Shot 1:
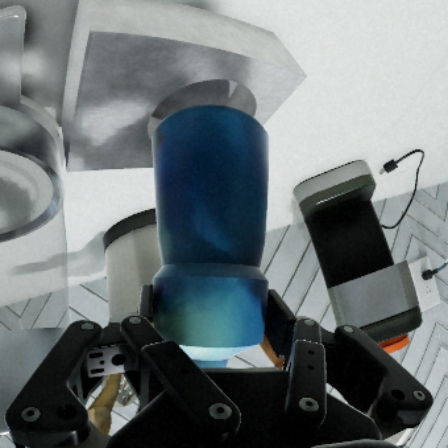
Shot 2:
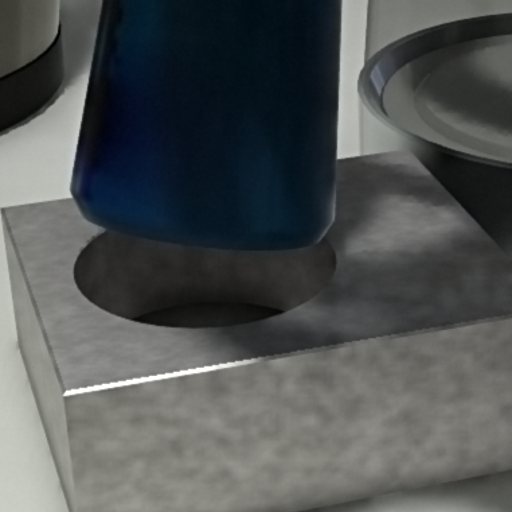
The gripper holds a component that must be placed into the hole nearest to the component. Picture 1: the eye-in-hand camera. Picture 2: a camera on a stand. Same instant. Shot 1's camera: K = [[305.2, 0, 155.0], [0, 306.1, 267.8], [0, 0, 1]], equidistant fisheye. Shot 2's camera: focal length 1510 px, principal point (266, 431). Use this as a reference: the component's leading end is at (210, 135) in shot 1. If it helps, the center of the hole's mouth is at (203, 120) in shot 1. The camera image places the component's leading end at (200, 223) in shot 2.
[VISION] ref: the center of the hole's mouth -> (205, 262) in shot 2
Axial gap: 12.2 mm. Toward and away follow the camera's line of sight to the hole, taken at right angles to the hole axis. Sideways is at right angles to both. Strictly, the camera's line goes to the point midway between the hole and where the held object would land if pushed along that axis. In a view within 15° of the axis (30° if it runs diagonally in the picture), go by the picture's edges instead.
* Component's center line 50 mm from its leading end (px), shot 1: (211, 211)
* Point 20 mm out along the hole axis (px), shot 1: (213, 144)
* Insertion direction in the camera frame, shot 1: [-0.23, -0.95, 0.23]
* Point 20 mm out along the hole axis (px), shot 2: (201, 196)
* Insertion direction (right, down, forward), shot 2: [0.03, 0.83, 0.56]
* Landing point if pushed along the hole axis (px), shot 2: (202, 262)
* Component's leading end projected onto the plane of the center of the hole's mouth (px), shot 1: (204, 121)
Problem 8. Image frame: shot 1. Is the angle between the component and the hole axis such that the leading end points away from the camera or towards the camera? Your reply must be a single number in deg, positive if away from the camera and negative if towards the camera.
-2
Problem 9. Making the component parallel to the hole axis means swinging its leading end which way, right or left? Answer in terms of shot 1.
Left
